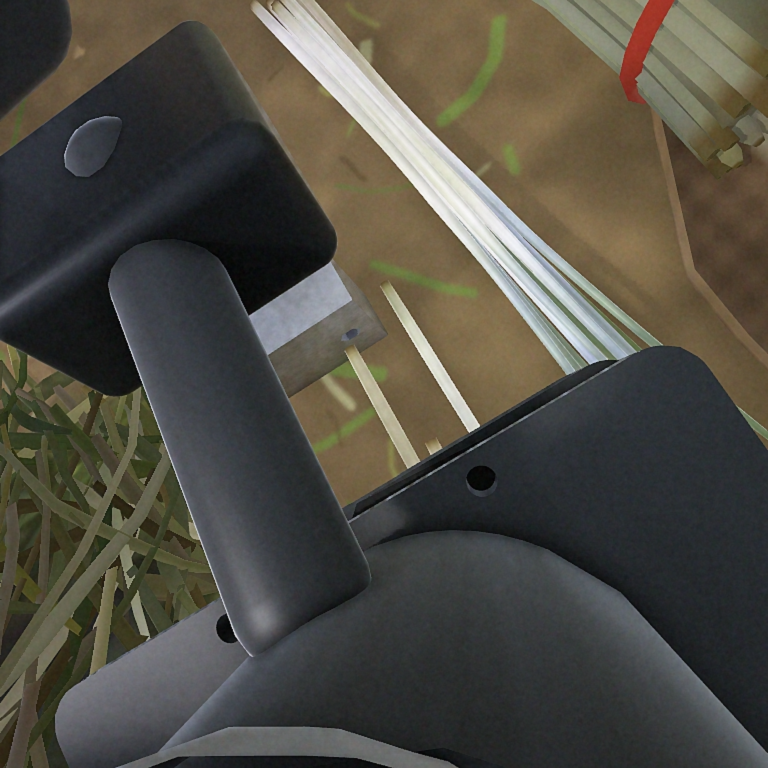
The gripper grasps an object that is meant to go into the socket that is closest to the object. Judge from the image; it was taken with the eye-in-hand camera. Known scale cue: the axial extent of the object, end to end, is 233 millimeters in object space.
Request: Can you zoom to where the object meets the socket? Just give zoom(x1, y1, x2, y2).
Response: zoom(290, 310, 400, 420)
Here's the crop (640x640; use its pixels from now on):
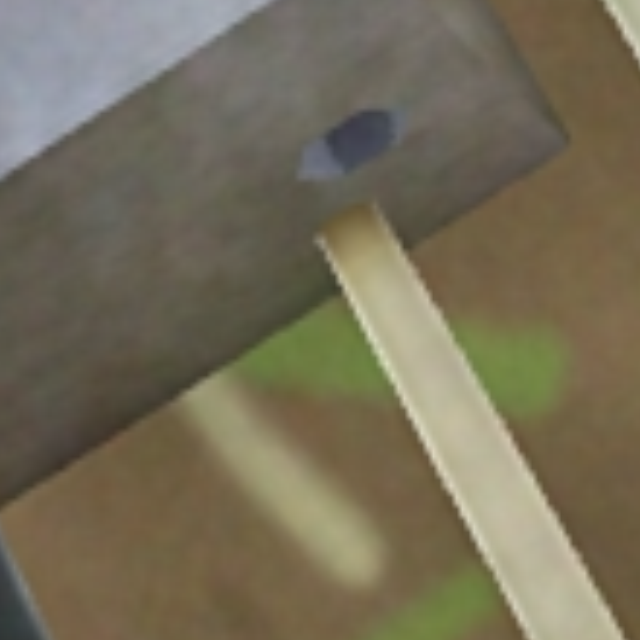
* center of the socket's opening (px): [354, 143]
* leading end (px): [345, 219]
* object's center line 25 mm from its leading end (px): [546, 569]
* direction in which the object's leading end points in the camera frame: [-0.49, -0.84, 0.24]
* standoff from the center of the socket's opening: 0.2 cm
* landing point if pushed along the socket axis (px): [327, 188]
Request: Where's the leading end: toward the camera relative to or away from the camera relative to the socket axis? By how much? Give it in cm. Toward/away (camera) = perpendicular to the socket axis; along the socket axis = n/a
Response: away, 0.4 cm
